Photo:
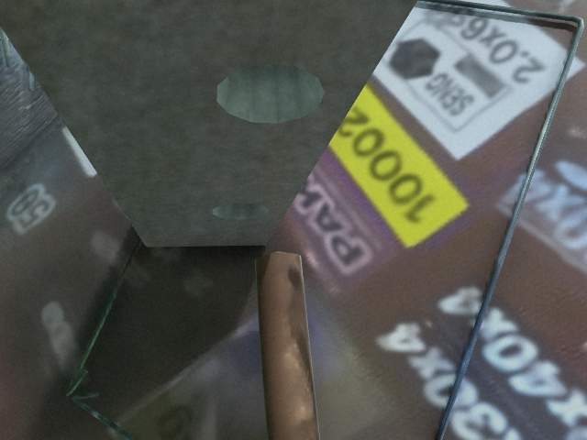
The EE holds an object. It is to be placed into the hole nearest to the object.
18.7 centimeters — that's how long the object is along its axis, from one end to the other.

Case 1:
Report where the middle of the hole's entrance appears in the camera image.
(240, 211)
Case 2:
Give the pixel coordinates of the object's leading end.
(278, 251)
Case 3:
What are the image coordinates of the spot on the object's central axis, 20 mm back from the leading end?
(282, 318)
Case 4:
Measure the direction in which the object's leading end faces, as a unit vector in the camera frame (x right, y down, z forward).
[-0.07, -0.96, 0.27]
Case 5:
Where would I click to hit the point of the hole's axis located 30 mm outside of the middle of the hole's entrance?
(243, 322)
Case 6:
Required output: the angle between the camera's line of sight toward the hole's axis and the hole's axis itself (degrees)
73 degrees
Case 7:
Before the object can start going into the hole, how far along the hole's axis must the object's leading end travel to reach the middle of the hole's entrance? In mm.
9.0 mm
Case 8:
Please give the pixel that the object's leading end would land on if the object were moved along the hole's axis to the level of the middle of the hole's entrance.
(277, 223)
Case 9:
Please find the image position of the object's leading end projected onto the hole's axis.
(241, 243)
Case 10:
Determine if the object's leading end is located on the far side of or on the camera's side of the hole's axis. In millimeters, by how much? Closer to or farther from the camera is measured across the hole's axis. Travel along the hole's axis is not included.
Far side, 13.4 mm
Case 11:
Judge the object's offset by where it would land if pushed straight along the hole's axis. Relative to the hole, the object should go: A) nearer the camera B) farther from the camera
A
